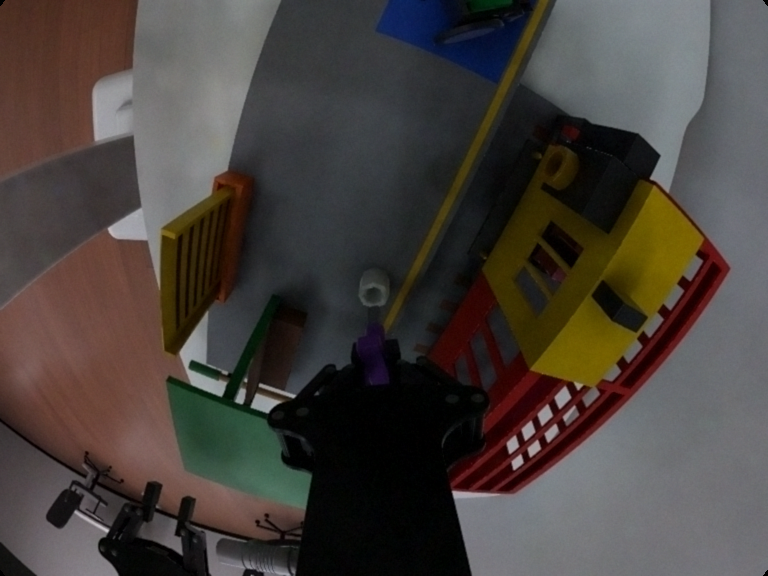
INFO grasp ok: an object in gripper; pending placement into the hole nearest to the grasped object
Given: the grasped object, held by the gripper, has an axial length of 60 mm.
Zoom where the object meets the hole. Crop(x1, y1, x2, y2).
crop(330, 250, 430, 350)
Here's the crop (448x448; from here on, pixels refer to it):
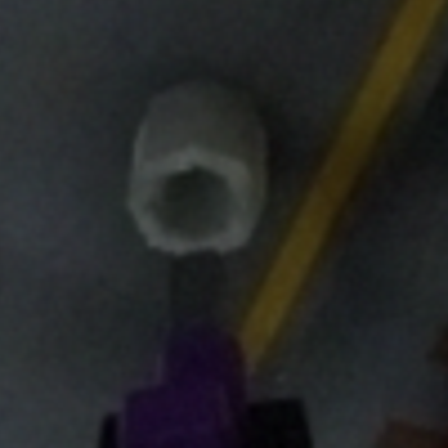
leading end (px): (198, 264)
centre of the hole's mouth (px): (196, 204)
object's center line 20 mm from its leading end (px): (201, 343)
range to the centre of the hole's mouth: 25.3 cm
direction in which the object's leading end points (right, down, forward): [-0.05, -0.50, 0.86]
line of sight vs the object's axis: 34 deg
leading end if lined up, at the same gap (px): (189, 302)
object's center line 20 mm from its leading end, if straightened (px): (193, 345)
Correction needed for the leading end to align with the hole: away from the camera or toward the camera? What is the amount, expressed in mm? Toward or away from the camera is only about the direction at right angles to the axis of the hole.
away, 7.2 mm
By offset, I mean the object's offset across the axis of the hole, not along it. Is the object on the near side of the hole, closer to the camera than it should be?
Yes
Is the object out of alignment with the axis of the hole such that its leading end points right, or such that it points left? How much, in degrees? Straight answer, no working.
left, 3 deg
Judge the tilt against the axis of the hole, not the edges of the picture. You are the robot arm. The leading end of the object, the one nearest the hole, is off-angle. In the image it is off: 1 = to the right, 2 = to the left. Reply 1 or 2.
2
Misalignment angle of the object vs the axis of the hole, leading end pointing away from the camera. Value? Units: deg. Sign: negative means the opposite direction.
1
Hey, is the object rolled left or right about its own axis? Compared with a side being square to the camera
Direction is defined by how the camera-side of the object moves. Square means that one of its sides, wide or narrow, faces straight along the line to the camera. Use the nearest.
left
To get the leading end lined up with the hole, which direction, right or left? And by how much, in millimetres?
left, 1.0 mm
